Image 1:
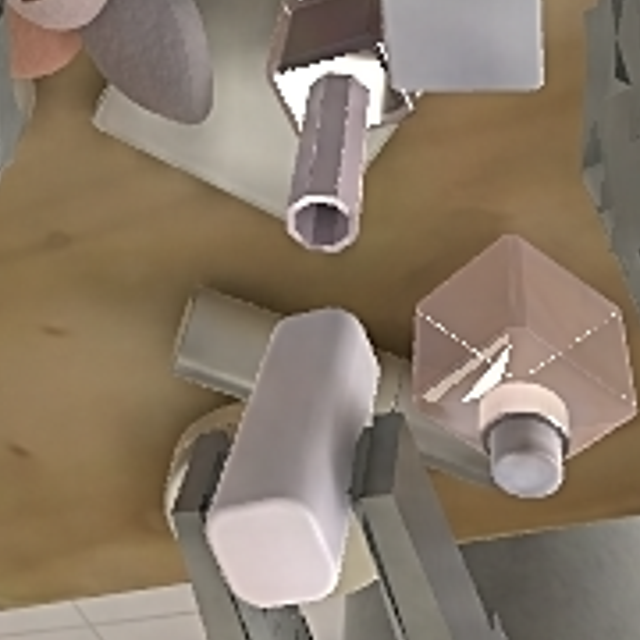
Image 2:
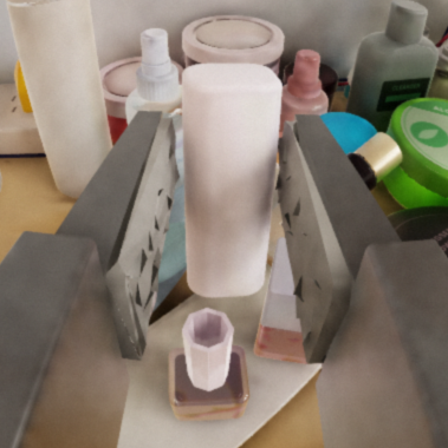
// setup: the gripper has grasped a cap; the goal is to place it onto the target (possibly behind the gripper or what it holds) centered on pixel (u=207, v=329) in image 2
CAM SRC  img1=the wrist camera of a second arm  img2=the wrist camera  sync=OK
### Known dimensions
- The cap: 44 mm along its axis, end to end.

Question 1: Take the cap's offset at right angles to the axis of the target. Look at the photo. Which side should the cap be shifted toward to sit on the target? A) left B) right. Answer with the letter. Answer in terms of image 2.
A
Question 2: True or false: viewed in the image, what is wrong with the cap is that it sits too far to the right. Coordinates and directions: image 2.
True
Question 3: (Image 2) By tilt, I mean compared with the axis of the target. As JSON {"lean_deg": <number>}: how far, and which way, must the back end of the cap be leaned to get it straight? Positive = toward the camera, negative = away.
{"lean_deg": 14}
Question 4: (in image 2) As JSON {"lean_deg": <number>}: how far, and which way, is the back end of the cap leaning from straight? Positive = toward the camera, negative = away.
{"lean_deg": -14}
